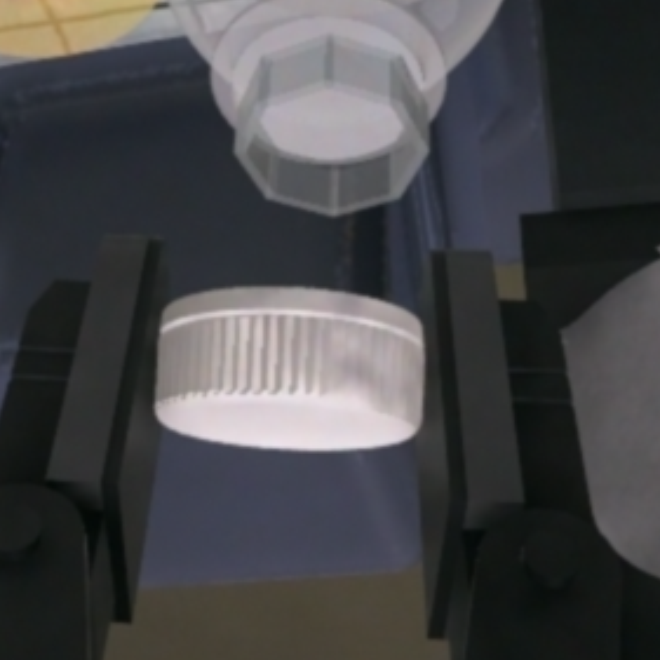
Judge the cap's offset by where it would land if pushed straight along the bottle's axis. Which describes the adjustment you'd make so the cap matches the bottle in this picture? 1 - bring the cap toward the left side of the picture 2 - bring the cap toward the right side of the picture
2
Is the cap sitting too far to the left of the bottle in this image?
Yes
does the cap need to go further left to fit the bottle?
no
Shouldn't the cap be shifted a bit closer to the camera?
No
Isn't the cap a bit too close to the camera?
Yes
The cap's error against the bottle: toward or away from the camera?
Toward
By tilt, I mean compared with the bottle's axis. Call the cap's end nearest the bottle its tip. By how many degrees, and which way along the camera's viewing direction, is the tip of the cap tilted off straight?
22° toward the camera
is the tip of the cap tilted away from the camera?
no
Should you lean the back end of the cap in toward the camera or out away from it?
toward
